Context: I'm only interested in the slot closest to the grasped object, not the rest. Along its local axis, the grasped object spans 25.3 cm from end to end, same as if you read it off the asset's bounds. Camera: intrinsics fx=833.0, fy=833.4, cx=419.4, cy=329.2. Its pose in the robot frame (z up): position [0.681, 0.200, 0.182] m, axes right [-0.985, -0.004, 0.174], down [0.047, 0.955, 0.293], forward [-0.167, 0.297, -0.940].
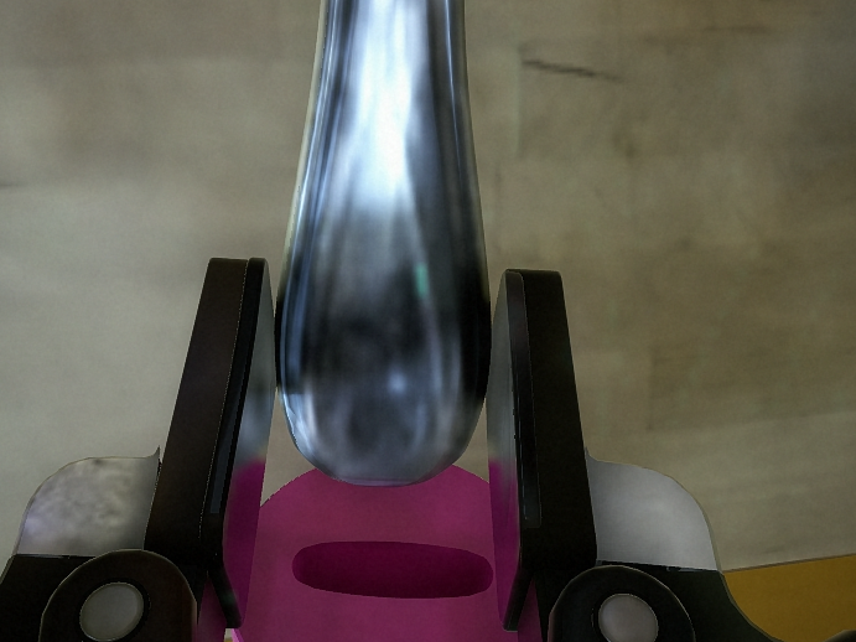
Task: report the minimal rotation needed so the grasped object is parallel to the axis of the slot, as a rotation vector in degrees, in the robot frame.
[-9, 0, 1]

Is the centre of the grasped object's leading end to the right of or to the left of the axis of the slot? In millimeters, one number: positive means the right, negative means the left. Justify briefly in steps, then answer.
Leading end at (378, 483), slot at (393, 568)
Gap along the axis ≈ 22.3 mm
Pushed straight in, it lands at (373, 579)
Its miss has a component of 19.1 px to the left
Scale that way ≈ 6.24 px/mm
Offset = 19.1 / 6.24 = 3.1 mm
So: -3.1

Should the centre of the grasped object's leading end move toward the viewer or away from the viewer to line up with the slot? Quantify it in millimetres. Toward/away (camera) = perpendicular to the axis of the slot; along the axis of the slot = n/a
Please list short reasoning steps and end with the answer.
Leading end at (378, 483), slot at (393, 568)
Gap along the axis ≈ 22.3 mm
Pushed straight in, it lands at (373, 579)
Its miss has a component of 11.2 px toward the viewer
Scale that way ≈ 5.25 px/mm
Offset = 11.2 / 5.25 = 2.1 mm
So: 2.1 mm away

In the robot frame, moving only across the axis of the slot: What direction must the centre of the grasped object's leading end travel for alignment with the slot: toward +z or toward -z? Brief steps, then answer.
Move to the right ≈ 3.1 mm, along [-0.98, 0.06, 0.17]
Move away from the viewer ≈ 2.1 mm, along [-0.18, -0.34, -0.92]
z: 3.1 × 0.17 + 2.1 × -0.92 = -1.4 mm
So: -z

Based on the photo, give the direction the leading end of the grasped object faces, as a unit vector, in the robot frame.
[0.01, 0.98, -0.20]

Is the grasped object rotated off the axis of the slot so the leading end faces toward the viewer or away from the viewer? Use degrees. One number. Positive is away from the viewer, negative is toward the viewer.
-9

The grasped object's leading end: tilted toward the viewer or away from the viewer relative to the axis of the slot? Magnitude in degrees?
9° toward

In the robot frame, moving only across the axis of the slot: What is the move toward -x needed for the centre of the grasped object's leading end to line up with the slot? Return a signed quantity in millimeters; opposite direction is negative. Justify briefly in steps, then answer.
Move to the right ≈ 3.1 mm, along [-0.98, 0.06, 0.17]
Move away from the viewer ≈ 2.1 mm, along [-0.18, -0.34, -0.92]
x: 3.1 × -0.98 + 2.1 × -0.18 = -3.4 mm
So: 3.4

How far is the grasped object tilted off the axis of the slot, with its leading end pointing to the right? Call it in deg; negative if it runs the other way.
1

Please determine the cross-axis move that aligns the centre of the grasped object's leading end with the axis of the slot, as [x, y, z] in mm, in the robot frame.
[-3.4, -0.5, -1.5]
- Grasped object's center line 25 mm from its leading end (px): (383, 330)
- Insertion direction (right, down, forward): [-0.06, 0.79, 0.61]
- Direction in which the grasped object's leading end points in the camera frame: [-0.05, 0.88, 0.48]
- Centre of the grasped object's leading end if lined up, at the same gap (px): (399, 473)
